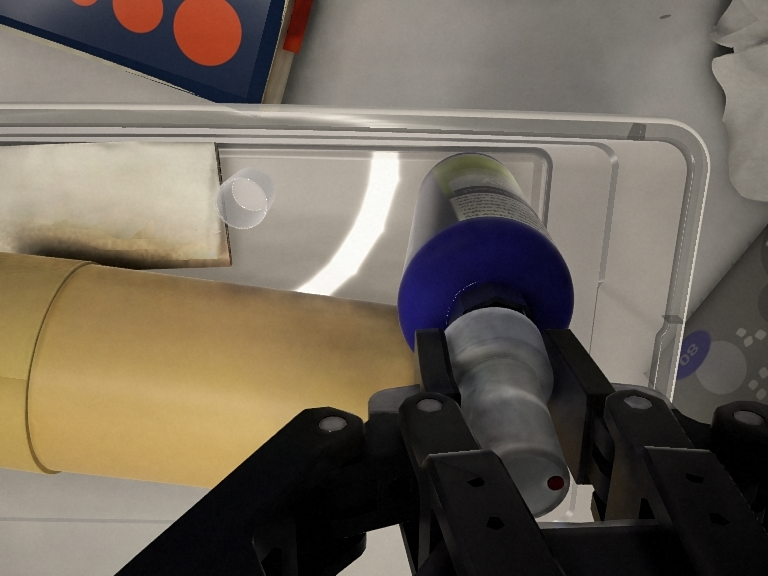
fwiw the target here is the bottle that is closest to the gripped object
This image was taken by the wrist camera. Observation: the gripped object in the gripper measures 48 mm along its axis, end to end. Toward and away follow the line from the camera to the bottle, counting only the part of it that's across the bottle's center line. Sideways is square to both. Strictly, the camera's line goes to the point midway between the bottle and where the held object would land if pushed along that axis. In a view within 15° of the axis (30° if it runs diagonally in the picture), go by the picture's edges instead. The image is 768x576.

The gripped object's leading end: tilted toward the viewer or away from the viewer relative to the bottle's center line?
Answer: toward
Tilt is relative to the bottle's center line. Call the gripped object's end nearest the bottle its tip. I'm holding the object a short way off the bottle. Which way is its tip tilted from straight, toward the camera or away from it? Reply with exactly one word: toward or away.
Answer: toward
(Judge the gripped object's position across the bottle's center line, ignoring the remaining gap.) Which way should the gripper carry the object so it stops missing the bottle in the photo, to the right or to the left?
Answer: It should carry it to the right.
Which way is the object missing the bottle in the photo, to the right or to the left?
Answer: It's missing it to the left.
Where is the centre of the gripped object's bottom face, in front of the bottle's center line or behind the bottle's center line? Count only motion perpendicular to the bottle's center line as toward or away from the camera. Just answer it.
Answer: behind
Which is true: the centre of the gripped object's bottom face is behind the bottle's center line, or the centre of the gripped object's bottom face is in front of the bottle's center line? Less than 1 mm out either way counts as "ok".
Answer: behind
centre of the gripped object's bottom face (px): (489, 353)
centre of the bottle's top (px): (496, 337)
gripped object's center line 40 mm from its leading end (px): (523, 460)
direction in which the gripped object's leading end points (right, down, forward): [-0.03, -0.45, 0.89]
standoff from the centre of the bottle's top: 2.2 mm
